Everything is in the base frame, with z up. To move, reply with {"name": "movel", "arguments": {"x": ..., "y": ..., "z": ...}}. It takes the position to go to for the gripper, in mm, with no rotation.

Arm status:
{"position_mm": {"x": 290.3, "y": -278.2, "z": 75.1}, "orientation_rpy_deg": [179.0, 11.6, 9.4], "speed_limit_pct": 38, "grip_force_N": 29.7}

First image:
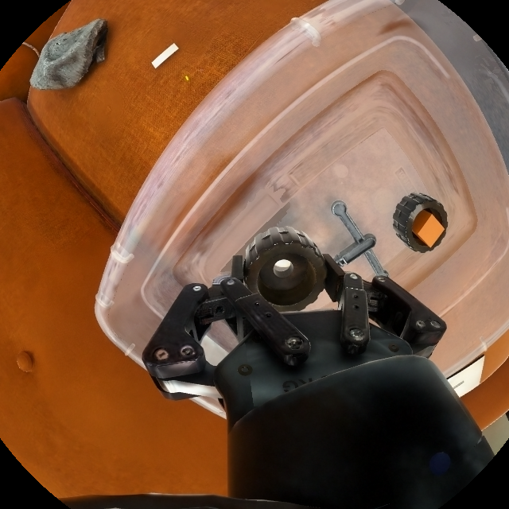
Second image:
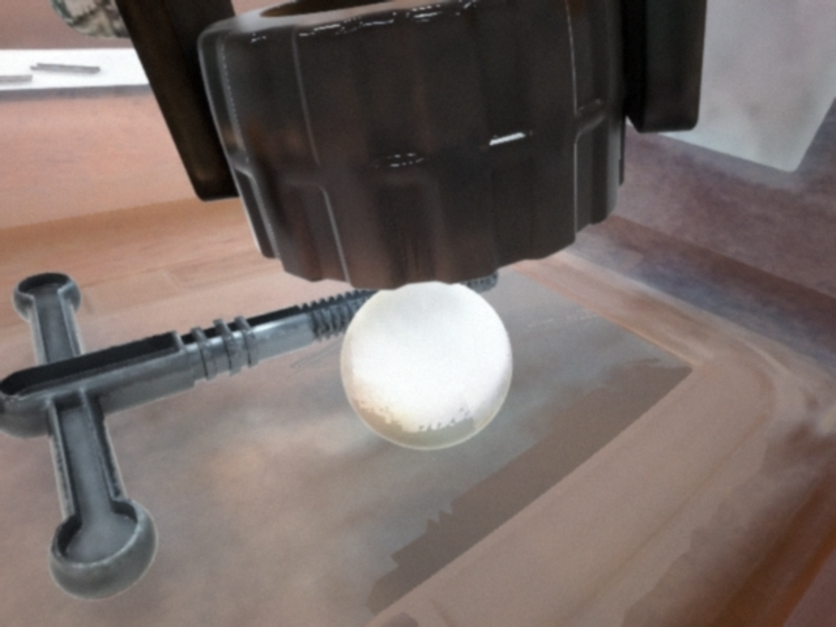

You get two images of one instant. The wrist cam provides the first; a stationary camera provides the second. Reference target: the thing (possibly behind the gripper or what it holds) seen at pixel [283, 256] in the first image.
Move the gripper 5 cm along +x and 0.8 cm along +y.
{"name": "movel", "arguments": {"x": 340.3, "y": -270.2, "z": 75.1}}

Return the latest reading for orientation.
[179.0, 11.6, 9.4]
